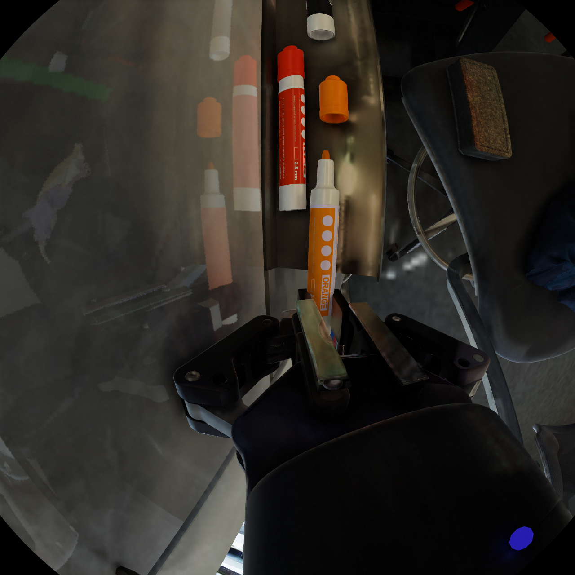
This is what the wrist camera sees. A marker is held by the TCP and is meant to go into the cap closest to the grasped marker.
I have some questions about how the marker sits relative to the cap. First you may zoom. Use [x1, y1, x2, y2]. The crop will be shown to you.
[280, 100, 400, 220]
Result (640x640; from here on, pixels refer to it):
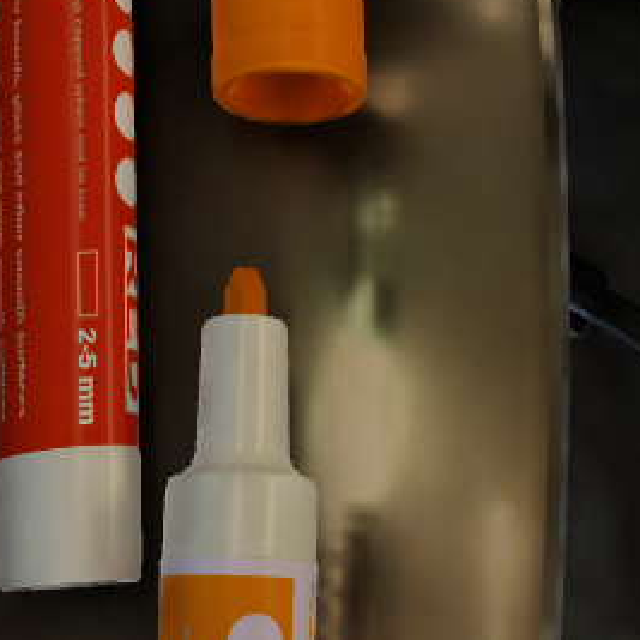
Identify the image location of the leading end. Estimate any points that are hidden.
(245, 269)
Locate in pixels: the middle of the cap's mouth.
(290, 97)
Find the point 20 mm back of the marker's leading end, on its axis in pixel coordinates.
(245, 440)
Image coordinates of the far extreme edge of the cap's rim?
(290, 118)
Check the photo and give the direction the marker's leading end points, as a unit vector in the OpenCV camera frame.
[0.01, -0.97, -0.26]
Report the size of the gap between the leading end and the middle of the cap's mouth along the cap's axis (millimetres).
23.1
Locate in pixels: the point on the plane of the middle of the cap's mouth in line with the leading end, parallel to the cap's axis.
(240, 86)
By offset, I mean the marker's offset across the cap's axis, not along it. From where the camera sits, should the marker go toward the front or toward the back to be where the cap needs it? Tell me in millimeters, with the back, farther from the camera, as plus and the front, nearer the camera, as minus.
+3.1 mm
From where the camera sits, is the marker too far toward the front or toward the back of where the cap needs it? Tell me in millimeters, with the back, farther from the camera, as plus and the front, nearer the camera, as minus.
-3.1 mm
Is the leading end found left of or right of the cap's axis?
Left
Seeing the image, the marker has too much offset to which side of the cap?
The left
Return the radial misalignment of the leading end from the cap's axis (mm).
6.5
